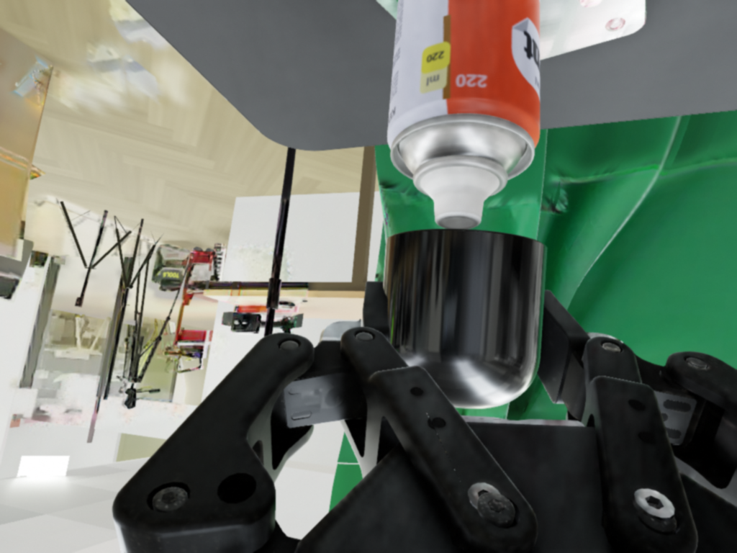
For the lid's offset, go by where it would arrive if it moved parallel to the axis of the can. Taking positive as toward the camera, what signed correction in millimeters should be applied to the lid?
+2.1 mm
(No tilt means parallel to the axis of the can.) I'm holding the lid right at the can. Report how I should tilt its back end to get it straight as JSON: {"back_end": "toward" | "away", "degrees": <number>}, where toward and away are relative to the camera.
{"back_end": "toward", "degrees": 6}
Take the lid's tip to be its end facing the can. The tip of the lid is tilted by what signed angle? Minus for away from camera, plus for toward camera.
+6°
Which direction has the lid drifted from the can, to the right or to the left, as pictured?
It has drifted to the right.
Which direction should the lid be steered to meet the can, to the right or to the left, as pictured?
It should be steered to the left.
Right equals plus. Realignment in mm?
-2.4 mm
